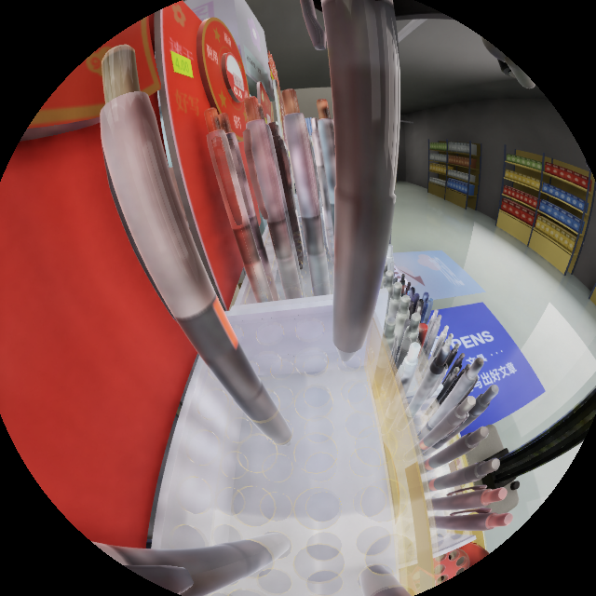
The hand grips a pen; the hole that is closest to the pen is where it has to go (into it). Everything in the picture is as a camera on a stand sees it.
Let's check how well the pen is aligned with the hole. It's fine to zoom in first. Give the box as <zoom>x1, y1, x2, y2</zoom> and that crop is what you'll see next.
<zoom>290, 290, 430, 430</zoom>
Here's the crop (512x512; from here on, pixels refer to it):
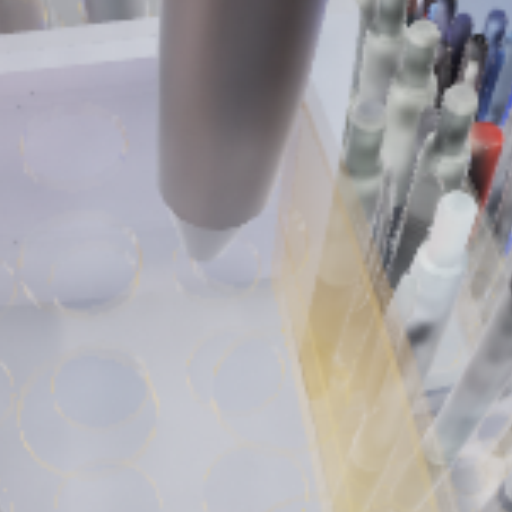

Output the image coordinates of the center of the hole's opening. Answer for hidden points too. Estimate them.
(249, 237)

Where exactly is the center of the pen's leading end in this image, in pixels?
(203, 249)

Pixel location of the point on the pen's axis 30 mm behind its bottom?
(236, 44)

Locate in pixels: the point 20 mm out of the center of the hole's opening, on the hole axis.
(264, 92)

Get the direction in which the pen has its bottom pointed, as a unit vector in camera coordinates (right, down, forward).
[0.09, 0.68, 0.73]

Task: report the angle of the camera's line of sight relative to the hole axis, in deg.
38°

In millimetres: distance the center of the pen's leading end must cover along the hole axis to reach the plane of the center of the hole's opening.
2.5 mm

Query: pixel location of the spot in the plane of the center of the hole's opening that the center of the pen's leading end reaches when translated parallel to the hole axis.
(202, 264)

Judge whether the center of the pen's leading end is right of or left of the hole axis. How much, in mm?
left, 4.5 mm

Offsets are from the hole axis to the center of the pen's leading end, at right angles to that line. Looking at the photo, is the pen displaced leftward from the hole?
Yes

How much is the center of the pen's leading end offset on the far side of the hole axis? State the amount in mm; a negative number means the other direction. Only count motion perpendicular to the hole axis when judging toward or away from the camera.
-3.8

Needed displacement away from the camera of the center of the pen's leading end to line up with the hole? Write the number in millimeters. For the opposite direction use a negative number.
3.8

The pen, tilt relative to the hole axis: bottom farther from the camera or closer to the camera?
farther

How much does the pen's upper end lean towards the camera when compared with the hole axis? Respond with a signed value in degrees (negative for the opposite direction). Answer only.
10

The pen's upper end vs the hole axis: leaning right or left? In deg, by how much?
right, 4°
